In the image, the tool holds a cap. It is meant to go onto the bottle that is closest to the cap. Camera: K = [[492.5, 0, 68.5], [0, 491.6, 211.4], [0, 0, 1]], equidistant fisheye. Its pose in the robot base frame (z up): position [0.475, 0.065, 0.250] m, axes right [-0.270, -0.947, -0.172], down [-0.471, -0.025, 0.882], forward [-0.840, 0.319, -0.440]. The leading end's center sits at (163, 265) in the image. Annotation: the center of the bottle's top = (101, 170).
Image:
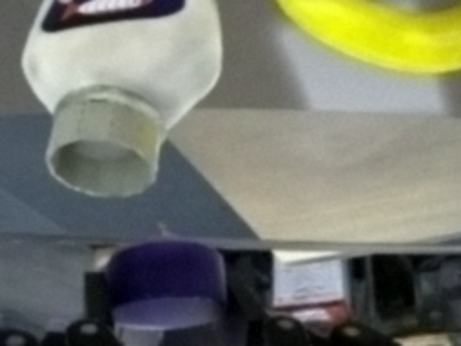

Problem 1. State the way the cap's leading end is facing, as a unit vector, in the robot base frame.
[0.03, 0.16, -0.99]

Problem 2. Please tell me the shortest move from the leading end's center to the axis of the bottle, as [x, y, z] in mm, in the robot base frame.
[24.7, 19.5, 0.0]

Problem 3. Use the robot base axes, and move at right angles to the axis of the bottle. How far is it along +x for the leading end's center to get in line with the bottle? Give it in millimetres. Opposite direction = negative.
24.7

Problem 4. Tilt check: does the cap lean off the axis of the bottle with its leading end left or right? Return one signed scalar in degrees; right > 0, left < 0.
-9

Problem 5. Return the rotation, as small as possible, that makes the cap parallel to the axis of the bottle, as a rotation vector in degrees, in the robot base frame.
[-9, 1, 0]

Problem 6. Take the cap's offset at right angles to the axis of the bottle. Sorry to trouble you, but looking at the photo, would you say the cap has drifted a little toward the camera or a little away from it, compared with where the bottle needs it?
away

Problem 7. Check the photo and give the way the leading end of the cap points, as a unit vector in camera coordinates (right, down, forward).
[0.01, -0.89, 0.46]

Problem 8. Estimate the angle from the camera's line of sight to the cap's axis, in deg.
69

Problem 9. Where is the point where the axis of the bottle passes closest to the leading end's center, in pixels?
(90, 231)

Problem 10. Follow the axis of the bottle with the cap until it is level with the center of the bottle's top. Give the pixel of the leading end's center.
(168, 208)

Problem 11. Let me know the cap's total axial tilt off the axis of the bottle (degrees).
9
